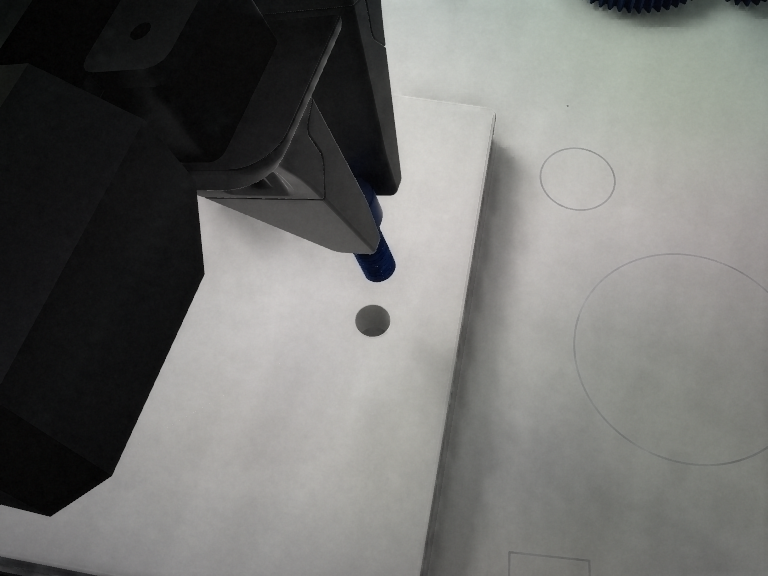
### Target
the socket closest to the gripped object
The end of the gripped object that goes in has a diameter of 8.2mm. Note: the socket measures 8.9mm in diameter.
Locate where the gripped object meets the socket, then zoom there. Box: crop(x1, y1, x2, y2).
crop(310, 240, 450, 380)
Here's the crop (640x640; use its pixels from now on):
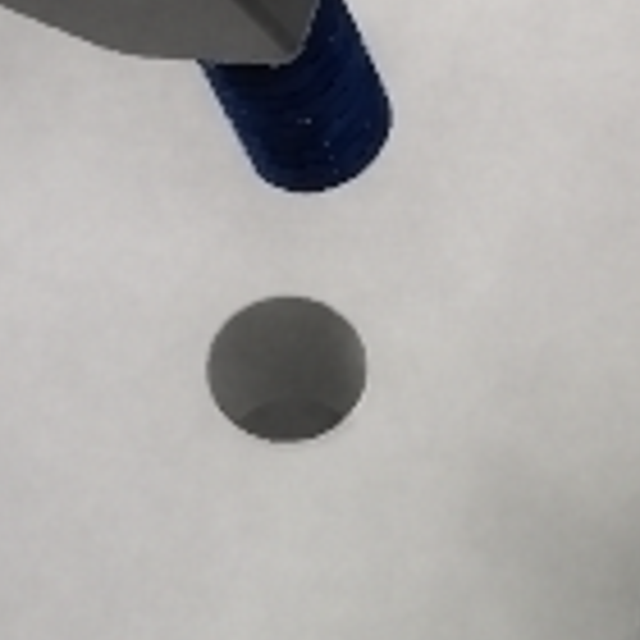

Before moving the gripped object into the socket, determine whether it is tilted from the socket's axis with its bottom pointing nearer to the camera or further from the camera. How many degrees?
Nearer, 7 degrees

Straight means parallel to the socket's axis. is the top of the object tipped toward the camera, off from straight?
no

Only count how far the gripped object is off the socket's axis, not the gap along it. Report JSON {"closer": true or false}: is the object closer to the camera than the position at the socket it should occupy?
{"closer": false}

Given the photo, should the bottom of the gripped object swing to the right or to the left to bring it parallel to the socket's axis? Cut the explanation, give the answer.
Left

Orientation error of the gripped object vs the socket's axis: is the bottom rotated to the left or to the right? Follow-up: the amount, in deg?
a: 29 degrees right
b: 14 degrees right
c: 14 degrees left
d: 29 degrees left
b
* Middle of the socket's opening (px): x=287, y=368
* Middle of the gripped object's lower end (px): x=320, y=131
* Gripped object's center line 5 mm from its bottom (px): x=296, y=80
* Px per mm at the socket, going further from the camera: 15.8
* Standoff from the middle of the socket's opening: 20 mm
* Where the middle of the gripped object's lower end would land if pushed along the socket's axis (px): x=327, y=296
